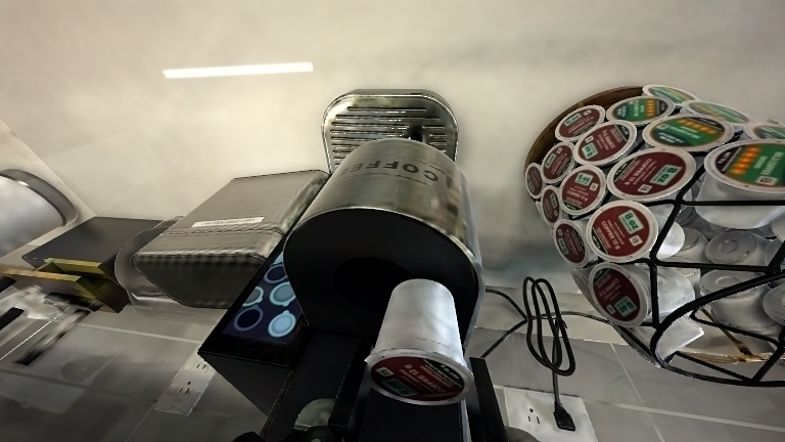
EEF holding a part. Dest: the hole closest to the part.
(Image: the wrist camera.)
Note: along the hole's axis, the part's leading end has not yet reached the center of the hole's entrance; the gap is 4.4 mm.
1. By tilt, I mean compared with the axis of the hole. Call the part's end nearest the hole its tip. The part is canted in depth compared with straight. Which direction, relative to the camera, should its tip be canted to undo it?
Toward the camera
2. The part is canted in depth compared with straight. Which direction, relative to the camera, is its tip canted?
Away from the camera
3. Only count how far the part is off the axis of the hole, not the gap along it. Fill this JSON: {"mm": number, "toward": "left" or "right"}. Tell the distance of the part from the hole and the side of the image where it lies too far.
{"mm": 28.3, "toward": "right"}
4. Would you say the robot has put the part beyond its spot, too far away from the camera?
No
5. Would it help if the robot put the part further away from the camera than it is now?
Yes
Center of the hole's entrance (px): x=376, y=287
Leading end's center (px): x=421, y=297
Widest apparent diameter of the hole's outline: 89 px
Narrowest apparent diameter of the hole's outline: 53 px
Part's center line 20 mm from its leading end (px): x=419, y=328
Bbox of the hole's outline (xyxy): [333, 256, 420, 313]
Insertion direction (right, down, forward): [0.16, -0.61, 0.77]
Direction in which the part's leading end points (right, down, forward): [0.15, -0.56, 0.81]
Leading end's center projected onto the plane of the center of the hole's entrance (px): x=422, y=291
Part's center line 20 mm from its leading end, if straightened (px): x=419, y=330
